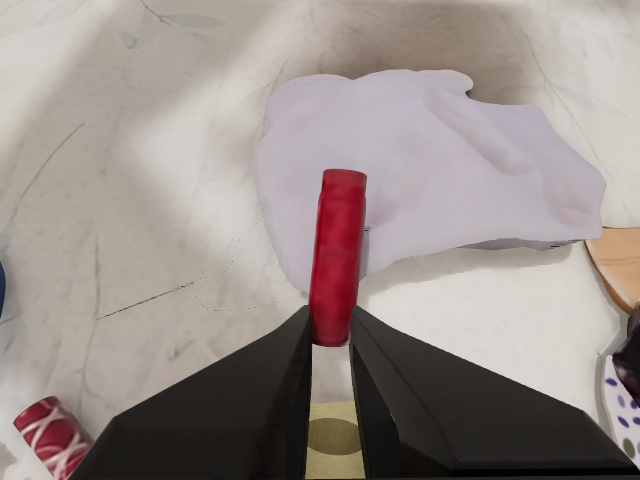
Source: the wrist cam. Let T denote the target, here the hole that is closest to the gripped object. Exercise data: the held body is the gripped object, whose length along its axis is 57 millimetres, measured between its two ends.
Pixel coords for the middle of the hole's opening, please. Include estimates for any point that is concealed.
(333, 434)

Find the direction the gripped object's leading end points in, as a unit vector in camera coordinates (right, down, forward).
[-0.10, 1.00, 0.02]

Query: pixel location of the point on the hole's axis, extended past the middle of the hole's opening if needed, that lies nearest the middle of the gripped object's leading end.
(342, 343)

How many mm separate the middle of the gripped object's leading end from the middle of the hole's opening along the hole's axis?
29.8 mm

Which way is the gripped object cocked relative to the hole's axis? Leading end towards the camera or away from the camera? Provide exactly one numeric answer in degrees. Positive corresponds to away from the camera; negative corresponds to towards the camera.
3

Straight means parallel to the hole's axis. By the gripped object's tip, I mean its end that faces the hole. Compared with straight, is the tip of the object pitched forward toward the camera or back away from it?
The tip is pitched back away from the camera.

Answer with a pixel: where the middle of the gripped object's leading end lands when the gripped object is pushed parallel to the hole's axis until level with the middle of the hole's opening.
(319, 429)

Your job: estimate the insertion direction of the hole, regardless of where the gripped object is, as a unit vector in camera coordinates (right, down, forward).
[-0.10, 0.99, -0.04]
